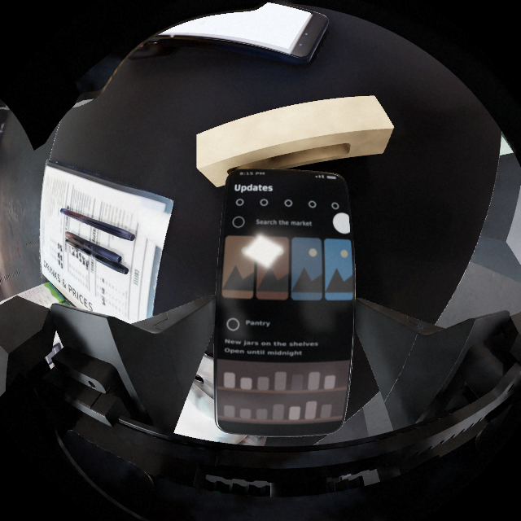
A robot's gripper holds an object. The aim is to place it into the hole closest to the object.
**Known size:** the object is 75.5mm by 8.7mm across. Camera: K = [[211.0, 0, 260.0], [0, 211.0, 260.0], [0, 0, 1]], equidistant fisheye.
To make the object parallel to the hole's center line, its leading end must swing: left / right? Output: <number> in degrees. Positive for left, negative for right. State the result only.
9

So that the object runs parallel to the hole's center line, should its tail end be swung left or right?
right

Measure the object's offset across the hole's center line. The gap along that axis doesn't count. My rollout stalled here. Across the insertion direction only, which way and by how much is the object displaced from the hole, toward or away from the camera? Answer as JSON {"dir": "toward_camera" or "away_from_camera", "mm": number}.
{"dir": "away_from_camera", "mm": 4.3}

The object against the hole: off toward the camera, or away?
away

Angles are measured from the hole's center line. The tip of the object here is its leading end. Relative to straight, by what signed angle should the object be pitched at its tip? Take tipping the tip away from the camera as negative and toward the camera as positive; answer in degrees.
+4°

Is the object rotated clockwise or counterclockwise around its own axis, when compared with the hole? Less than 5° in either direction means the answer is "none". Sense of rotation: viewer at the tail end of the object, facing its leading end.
clockwise

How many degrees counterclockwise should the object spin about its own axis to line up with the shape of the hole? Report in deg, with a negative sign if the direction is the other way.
13

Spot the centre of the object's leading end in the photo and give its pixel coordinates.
(287, 171)

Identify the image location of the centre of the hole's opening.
(288, 159)

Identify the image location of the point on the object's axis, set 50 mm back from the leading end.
(287, 248)

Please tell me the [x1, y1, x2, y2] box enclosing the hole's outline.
[224, 142, 351, 179]

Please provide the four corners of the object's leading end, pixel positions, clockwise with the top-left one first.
(233, 167), (339, 172), (336, 178), (235, 174)

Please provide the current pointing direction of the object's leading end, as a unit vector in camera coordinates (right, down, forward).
[0.04, -0.98, 0.19]

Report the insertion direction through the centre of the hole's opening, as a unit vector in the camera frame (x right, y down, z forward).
[-0.14, -0.98, 0.15]

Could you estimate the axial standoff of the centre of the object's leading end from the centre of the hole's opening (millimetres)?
6.2 mm

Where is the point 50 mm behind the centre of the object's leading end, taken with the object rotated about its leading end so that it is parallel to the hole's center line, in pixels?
(303, 248)

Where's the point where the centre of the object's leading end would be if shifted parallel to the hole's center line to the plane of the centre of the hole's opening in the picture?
(285, 163)

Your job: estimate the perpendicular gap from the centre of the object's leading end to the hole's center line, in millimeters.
5.2 mm
